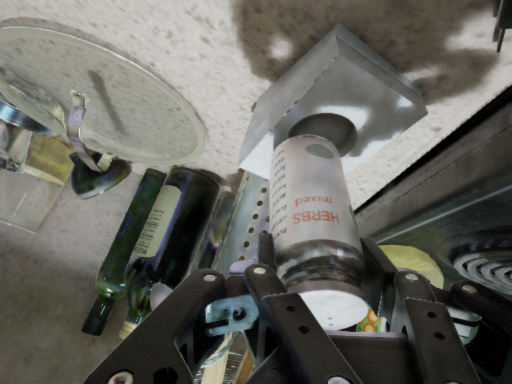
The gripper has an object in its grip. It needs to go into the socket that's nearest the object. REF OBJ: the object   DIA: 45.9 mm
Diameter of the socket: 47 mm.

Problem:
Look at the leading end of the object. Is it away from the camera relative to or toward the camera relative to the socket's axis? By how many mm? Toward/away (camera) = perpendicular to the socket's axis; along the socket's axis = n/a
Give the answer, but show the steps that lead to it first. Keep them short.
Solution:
Leading end at (304, 160), socket at (321, 140)
Gap along the axis ≈ 13.8 mm
Pushed straight in, it lands at (303, 145)
Its miss has a component of 3.2 px away from the camera
Scale that way ≈ 1.04 px/mm
Offset = 3.2 / 1.04 = 3.1 mm
So: Away, 3.1 mm

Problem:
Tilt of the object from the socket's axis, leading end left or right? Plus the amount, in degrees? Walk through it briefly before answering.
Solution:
Leading end at (304, 160)
50 mm back along its center line: (310, 217)
If it were straight, that would be at (308, 225)
The difference has a component of 3.4 px right
At about 1.79 px/mm, that's 3.4 / 1.79 = 1.9 mm
Its rear end leans asin(1.9 / 50) = 2° that way, so its leading end points left
So: Left, 2°

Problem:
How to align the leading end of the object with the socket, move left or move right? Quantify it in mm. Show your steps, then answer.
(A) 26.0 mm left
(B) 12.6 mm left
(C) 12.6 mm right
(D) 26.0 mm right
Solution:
Leading end at (304, 160), socket at (321, 140)
Gap along the axis ≈ 13.8 mm
Pushed straight in, it lands at (303, 145)
Its miss has a component of 18.7 px left
Scale that way ≈ 1.49 px/mm
Offset = 18.7 / 1.49 = 12.6 mm
So: C

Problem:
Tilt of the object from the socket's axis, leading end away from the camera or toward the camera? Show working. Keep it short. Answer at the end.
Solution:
If it were straight, the object would be seen about 48° from end-on
It's seen about 40° from end-on
Its rear end leans 48 - 40 = 8° toward the camera, so its leading end points away from the camera
So: Away
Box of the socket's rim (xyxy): [286, 113, 357, 163]
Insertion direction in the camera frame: [0.04, -0.80, 0.60]
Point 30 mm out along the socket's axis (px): (325, 174)
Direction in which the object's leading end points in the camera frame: [0.03, -0.71, 0.71]
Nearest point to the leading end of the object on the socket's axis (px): (323, 155)
